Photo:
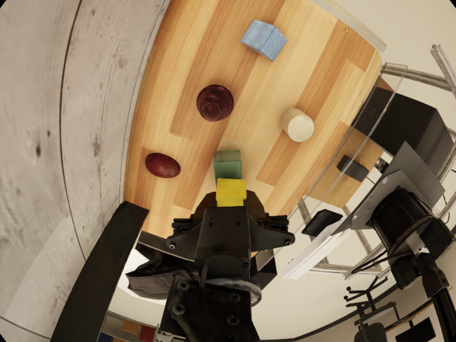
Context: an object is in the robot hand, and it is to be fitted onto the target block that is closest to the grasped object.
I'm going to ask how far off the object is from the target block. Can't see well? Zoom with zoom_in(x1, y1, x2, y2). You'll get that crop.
zoom_in(180, 150, 280, 250)
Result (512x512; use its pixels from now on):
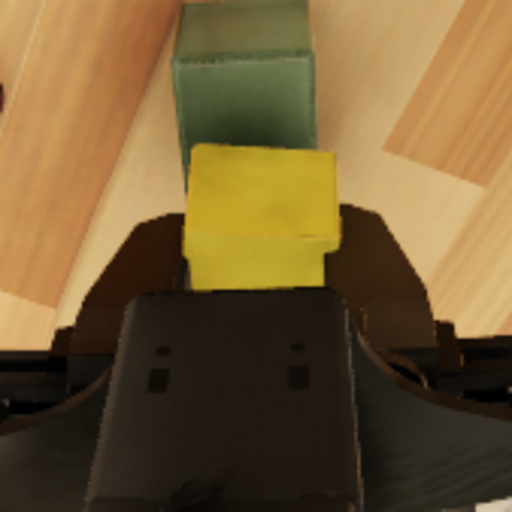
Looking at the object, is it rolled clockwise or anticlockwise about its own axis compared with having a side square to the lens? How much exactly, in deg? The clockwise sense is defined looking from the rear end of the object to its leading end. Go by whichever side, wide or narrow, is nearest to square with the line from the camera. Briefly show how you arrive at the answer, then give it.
Across its leading end, its midline runs from [191, 199] to [329, 206]
Square to the camera, that would run from [191, 201] to [330, 204]
So it's rolled about 3° clockwise
=> Clockwise, 3°
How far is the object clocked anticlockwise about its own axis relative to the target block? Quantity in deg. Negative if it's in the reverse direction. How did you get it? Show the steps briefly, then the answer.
Across its leading end, its midline runs from [191, 199] to [329, 206]
Matched to the target block, that would run from [191, 205] to [330, 200]
So it's rolled about 7° clockwise
=> -7
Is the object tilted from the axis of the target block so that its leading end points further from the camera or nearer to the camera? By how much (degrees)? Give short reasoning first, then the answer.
If it were straight, the object would be seen about 37° from end-on
It's seen about 37° from end-on
Its rear end leans 37 - 37 = 0°
=> 0°
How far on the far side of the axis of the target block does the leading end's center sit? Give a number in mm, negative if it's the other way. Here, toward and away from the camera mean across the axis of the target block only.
-0.2
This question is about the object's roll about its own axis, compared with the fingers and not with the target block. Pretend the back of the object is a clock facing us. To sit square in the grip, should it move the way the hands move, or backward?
It should move backward, 7°.
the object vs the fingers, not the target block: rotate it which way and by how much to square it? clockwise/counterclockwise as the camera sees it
counterclockwise, 7°
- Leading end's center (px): [260, 203]
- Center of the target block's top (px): [251, 181]
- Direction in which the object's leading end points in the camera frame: [0.02, -0.52, 0.85]
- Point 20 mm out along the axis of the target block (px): [249, 238]
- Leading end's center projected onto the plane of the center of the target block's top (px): [260, 180]
